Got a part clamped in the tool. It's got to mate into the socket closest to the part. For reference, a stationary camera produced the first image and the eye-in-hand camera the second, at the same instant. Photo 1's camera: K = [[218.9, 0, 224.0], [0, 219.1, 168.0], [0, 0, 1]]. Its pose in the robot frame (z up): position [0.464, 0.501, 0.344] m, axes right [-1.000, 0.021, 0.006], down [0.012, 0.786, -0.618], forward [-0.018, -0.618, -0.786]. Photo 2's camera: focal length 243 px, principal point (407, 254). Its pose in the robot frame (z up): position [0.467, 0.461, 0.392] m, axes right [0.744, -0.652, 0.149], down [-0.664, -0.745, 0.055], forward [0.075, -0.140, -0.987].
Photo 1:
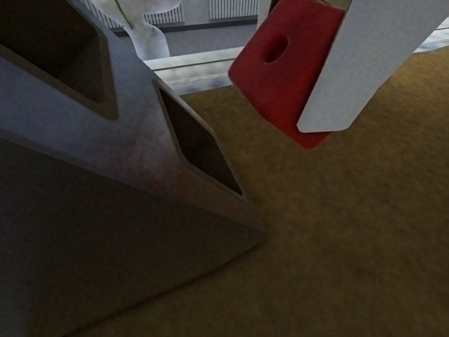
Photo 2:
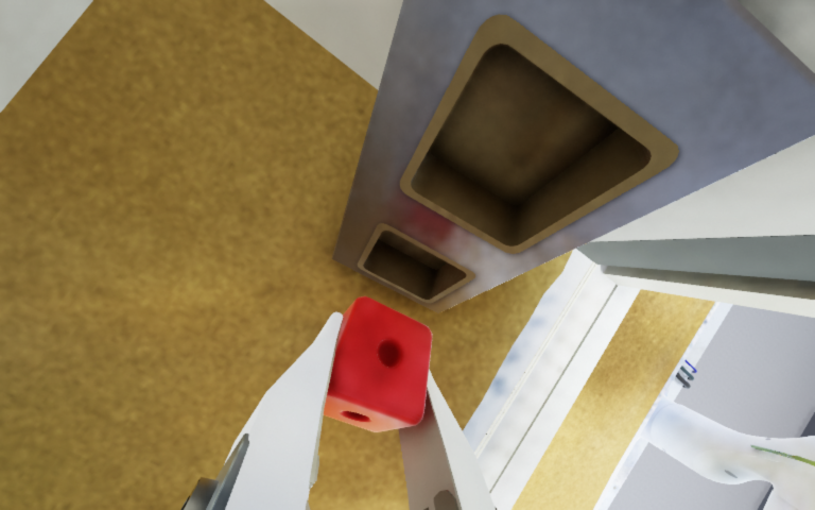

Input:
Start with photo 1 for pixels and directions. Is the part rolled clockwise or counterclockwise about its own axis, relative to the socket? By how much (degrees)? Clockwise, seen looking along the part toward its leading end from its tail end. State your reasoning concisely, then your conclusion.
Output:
Across its leading end, its midline runs from (239, 92) to (287, 130)
Matched to the socket, that would run from (240, 94) to (285, 128)
So it's rolled about 5° clockwise
So: Clockwise, 5 deg
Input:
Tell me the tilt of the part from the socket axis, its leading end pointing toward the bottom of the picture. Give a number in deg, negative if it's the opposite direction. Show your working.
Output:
Leading end at (266, 114)
30 mm back along its center line: (328, 45)
If it were straight, that would be at (336, 62)
The difference has a component of 17.6 px toward the top of the picture
At about 2.9 px/mm, that's 17.6 / 2.9 = 6.1 mm
Its tail end leans asin(6.1 / 30) = 12° that way, so its leading end points toward the bottom of the picture
So: +12
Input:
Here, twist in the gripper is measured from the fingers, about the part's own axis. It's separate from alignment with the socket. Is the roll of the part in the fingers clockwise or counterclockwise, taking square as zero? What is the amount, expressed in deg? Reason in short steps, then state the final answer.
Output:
Across its leading end, its midline runs from (239, 92) to (287, 130)
Square in the fingers, that would run from (238, 91) to (288, 132)
So it's rolled about 3° counterclockwise
So: Counterclockwise, 3 deg
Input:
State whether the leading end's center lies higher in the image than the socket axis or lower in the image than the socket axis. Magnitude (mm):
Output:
Lower, 5.5 mm
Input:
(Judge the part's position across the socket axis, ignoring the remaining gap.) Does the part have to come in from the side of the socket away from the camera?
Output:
Yes
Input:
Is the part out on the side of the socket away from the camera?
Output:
Yes
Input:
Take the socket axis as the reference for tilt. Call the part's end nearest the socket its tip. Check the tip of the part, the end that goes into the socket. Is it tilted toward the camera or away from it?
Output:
Away from it
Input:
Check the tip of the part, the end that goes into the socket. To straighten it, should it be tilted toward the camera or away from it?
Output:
Toward the camera
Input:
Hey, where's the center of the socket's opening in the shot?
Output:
(203, 144)
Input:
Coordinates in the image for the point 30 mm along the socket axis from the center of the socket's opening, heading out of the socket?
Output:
(266, 95)
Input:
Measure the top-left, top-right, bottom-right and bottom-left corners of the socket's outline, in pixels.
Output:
(157, 84), (213, 135), (244, 197), (184, 159)
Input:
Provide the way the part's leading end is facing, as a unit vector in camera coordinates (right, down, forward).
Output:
[-0.63, 0.68, 0.37]
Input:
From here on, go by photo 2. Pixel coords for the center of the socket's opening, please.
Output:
(409, 270)
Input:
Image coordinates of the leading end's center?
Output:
(381, 325)
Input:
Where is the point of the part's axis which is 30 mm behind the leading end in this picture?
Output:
(358, 404)
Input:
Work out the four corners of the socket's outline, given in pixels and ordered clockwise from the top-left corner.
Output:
(384, 227), (469, 274), (427, 301), (361, 267)
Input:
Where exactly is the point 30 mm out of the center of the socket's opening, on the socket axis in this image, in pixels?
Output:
(385, 332)
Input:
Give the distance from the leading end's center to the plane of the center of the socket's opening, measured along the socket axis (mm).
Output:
26.4 mm
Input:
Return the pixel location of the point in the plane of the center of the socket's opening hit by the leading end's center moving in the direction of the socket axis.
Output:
(401, 274)
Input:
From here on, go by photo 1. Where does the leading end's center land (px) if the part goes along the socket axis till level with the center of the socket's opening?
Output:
(213, 153)
